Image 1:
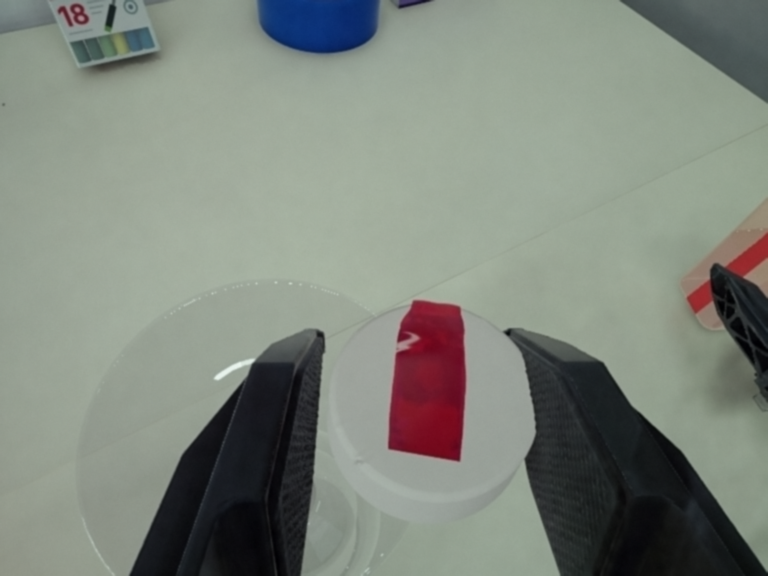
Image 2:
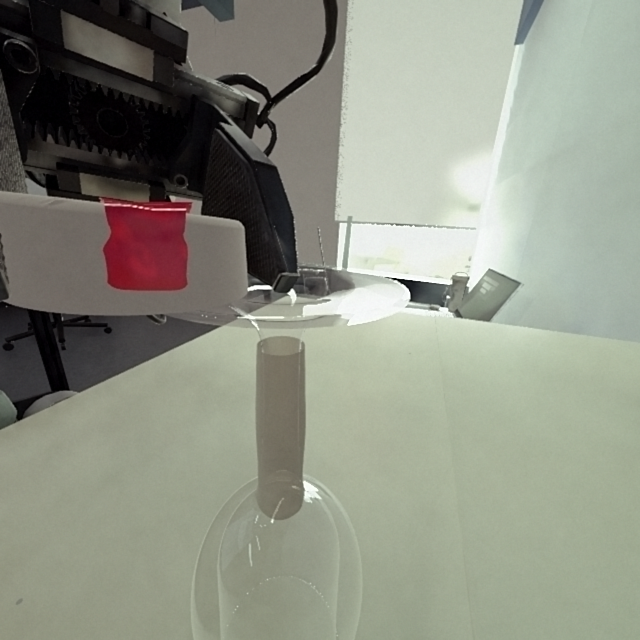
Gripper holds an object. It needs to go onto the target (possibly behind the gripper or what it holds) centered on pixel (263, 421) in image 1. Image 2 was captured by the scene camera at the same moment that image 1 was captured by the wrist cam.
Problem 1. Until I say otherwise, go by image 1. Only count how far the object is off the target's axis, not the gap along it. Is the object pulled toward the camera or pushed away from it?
pushed

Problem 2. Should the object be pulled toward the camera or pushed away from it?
pulled

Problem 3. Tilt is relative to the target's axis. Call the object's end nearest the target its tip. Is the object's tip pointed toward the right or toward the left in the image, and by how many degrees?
Toward the right, 4°

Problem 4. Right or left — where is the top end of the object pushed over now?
It is pushed over to the left.

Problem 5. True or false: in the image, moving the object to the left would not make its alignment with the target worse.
True

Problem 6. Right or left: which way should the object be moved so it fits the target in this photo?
left

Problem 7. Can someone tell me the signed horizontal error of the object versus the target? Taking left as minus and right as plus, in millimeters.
+32.8 mm
